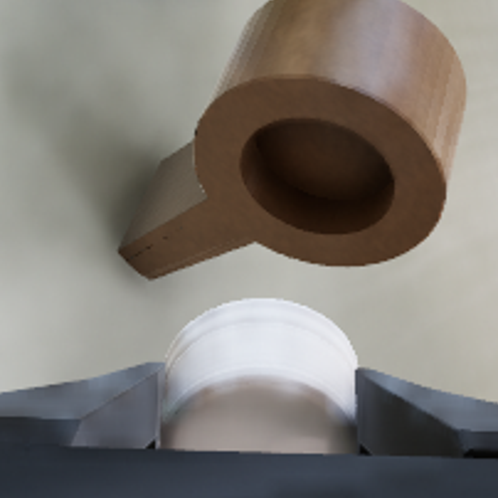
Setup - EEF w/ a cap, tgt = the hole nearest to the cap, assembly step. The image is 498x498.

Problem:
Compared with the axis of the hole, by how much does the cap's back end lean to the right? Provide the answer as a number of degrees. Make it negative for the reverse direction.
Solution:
+11
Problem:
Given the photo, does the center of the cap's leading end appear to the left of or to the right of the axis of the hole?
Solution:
Right
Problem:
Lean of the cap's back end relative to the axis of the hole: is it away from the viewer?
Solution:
No
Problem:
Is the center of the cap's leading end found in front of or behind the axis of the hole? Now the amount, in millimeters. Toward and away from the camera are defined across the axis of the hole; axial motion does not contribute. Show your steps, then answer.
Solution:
Leading end at (261, 377), hole at (316, 178)
Gap along the axis ≈ 55.8 mm
Pushed straight in, it lands at (336, 147)
Its miss has a component of 35.9 px toward the viewer
Scale that way ≈ 3.56 px/mm
Offset = 35.9 / 3.56 = 10.1 mm
So: 10.1 mm in front
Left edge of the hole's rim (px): (241, 153)
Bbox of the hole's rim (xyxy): [239, 117, 394, 234]
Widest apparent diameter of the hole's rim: 159 px
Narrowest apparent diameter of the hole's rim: 111 px
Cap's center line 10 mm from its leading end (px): (260, 420)
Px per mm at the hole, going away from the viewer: 3.5
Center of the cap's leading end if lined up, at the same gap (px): (239, 407)
